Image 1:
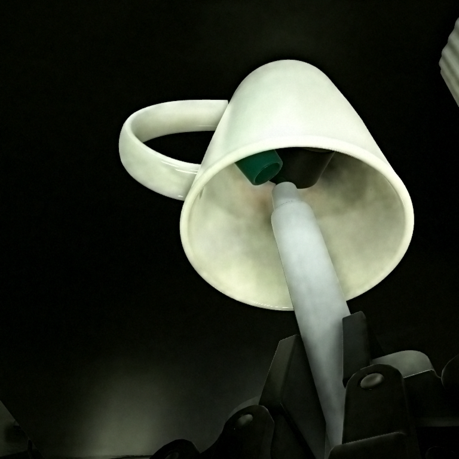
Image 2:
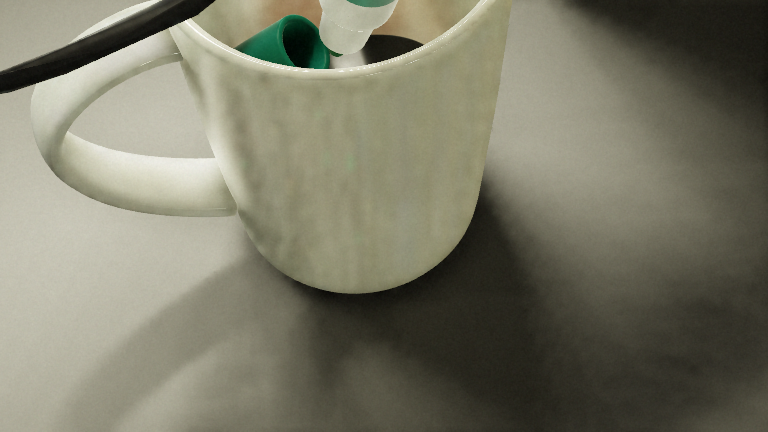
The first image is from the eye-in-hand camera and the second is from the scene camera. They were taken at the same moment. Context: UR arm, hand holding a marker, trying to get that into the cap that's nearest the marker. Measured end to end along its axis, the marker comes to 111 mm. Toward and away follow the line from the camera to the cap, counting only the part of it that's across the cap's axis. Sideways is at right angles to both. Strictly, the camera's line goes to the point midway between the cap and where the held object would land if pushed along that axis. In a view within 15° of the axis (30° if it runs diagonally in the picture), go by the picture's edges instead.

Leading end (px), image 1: (280, 179)
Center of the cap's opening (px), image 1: (267, 173)
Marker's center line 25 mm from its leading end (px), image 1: (293, 221)
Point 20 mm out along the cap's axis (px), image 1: (293, 209)
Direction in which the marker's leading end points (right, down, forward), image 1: [-0.14, -0.77, 0.62]
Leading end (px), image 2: (336, 51)
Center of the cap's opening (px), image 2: (304, 47)
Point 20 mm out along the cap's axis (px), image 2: (361, 9)
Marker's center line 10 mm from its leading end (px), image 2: (345, 27)
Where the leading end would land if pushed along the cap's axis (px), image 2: (326, 57)
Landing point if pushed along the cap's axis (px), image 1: (275, 173)
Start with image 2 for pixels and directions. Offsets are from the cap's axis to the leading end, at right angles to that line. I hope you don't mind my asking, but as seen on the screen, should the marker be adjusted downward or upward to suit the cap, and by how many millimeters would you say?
Upward, 4.7 mm
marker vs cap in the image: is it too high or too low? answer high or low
low
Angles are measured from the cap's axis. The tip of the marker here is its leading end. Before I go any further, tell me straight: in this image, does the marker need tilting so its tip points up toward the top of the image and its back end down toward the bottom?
Yes
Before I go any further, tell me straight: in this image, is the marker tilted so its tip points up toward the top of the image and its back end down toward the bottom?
No
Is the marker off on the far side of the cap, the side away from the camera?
Yes
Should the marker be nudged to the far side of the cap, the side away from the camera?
No
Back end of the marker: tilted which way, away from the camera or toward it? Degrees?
Toward the camera, 20°
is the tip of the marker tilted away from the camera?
yes
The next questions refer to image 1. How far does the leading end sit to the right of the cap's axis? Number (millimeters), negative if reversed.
+3.0
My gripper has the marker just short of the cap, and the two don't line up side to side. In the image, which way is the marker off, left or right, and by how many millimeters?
Right, 3.0 mm
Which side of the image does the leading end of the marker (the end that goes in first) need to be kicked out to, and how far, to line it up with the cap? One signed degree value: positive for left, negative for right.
13°
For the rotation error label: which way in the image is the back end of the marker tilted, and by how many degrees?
Left, 13°
